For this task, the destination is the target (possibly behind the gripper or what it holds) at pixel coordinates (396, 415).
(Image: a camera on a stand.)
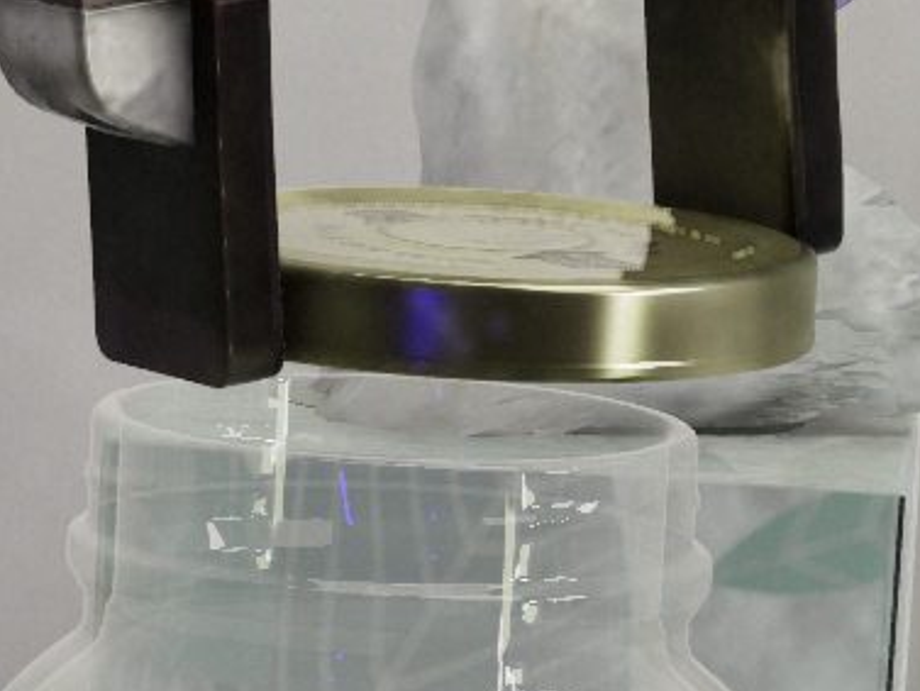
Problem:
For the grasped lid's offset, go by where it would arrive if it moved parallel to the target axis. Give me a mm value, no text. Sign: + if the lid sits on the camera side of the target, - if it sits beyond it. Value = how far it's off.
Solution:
-15.5

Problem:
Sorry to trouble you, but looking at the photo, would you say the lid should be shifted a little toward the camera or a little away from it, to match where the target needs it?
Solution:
toward

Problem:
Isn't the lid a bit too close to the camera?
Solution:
No

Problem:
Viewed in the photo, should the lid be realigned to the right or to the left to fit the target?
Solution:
Left

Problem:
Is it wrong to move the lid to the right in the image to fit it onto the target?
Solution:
Yes
